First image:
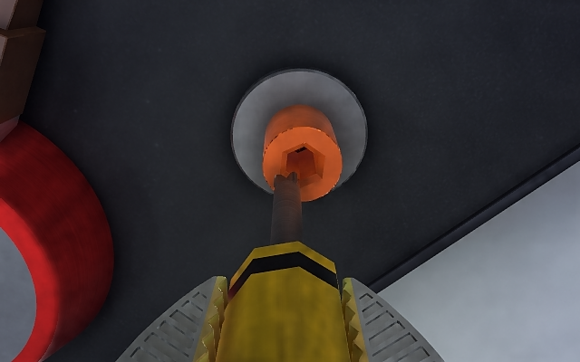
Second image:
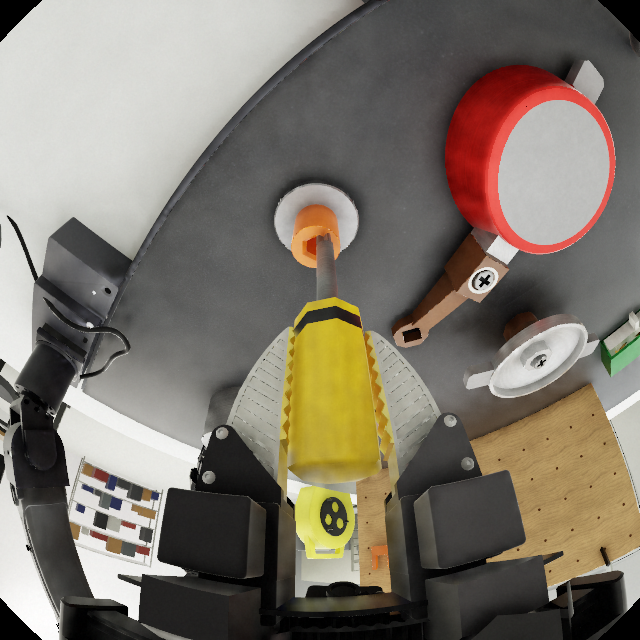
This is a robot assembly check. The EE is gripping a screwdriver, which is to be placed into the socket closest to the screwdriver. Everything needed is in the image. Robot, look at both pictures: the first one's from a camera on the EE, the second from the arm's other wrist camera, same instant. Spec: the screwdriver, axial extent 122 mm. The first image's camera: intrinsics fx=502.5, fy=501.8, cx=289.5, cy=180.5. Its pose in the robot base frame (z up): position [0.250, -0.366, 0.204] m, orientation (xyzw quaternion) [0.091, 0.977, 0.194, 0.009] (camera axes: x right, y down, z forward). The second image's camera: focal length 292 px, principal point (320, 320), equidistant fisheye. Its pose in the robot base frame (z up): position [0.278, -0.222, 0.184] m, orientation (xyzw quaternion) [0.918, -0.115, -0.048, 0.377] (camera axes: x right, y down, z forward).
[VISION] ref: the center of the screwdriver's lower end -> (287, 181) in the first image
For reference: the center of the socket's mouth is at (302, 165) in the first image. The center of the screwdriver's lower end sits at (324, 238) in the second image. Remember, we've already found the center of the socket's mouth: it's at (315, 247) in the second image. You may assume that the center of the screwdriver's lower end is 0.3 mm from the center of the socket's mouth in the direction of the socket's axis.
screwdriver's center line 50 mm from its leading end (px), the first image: (286, 254)
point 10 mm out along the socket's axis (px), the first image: (303, 176)
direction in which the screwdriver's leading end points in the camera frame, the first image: [0.00, -0.38, 0.92]
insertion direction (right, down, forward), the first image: [-0.02, -0.38, 0.92]
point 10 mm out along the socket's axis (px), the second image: (315, 257)
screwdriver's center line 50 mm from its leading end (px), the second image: (327, 296)
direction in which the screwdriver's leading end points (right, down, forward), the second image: [-0.01, -0.70, 0.71]
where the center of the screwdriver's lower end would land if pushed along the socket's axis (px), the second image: (324, 238)
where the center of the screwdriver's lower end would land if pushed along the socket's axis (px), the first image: (287, 181)
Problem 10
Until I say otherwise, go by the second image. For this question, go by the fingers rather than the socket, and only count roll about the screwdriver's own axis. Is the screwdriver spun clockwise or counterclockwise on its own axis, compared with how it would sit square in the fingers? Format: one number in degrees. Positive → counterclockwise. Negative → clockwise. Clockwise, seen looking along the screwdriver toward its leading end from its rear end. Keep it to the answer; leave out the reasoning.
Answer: 11
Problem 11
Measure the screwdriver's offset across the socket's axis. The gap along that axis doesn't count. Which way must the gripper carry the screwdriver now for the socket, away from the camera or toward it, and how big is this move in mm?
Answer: Away from the camera, 6 mm.
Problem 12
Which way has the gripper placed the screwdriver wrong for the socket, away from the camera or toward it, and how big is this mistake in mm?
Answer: Toward the camera, 6 mm.
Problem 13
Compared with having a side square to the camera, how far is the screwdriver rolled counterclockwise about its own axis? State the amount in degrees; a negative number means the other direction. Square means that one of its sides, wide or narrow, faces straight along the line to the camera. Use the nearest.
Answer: 11
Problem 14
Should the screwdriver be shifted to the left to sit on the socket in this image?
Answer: Yes
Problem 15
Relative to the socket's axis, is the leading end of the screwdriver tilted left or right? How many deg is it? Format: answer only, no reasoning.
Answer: left, 1 degree
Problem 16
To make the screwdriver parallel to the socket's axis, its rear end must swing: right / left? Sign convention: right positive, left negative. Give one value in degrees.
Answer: -1
